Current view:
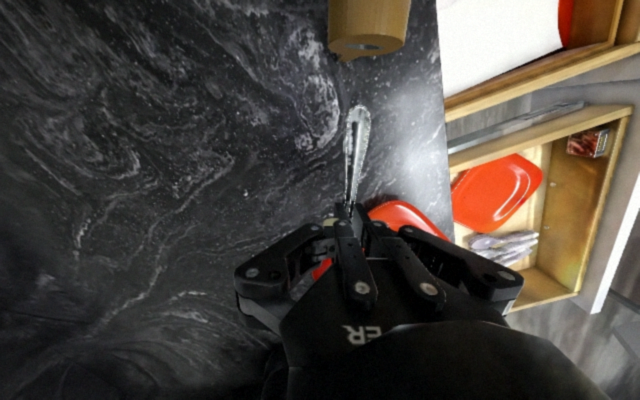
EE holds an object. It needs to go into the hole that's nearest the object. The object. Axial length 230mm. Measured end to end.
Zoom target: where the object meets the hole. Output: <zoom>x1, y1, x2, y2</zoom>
<zoom>240, 10, 460, 230</zoom>
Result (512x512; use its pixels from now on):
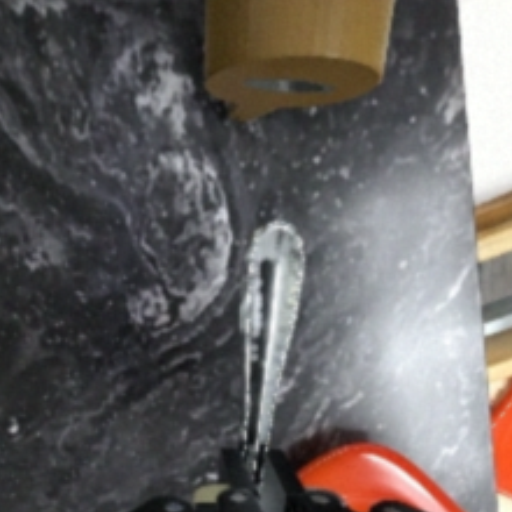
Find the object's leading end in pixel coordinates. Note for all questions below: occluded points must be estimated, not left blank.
(279, 220)
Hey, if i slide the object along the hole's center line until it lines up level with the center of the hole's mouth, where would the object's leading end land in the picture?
(291, 88)
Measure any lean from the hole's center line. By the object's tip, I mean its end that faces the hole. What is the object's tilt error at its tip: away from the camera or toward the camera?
The tip is off by 4° away from the camera.
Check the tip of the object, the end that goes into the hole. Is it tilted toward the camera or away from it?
Away from it
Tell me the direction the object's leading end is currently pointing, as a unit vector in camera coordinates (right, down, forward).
[0.04, -0.93, -0.36]
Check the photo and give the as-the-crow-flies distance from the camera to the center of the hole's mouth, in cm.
15.9 cm
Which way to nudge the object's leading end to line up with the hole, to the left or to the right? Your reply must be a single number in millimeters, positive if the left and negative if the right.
0
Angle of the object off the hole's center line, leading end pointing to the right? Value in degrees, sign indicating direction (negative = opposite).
1
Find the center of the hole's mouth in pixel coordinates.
(290, 86)
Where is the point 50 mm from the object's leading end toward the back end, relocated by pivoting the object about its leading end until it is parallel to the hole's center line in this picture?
(265, 378)
